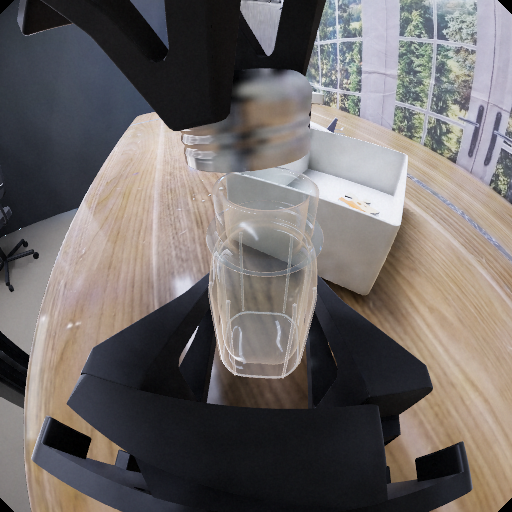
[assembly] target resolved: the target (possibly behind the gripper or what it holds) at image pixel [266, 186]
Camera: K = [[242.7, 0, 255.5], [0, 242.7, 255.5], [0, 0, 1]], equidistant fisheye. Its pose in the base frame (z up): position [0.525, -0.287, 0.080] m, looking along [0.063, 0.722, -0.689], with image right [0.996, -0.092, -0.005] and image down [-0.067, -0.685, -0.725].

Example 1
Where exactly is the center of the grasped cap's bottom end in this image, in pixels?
[247, 148]
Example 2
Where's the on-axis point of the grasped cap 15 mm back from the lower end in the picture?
[241, 94]
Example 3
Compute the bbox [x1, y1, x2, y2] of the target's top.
[212, 166, 319, 215]
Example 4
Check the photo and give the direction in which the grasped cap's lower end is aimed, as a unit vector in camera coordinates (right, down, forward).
[0.09, 0.73, 0.68]
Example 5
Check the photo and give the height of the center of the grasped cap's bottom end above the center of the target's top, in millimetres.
10
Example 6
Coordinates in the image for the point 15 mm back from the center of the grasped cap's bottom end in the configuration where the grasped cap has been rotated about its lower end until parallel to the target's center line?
[246, 93]
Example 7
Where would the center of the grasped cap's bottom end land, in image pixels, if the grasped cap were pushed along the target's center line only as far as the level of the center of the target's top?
[248, 182]
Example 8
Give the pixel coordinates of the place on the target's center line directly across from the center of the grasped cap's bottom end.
[266, 151]
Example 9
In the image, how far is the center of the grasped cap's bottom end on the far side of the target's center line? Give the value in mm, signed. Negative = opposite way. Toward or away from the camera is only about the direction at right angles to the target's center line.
2
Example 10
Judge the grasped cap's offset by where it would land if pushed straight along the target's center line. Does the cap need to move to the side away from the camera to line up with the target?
No
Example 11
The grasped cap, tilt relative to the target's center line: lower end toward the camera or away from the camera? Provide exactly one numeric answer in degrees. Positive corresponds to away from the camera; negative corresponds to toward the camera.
-1
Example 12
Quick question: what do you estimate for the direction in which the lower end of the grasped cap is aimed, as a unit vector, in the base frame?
[0.08, -0.02, -1.00]
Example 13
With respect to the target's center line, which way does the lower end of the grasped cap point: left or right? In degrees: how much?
5° right
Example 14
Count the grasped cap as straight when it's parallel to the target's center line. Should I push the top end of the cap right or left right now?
Right
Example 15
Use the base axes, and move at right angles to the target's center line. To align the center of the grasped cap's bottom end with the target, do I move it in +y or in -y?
-y
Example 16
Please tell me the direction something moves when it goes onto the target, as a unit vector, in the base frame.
[0.00, 0.00, -1.00]
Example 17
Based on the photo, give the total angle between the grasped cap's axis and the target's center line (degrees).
5
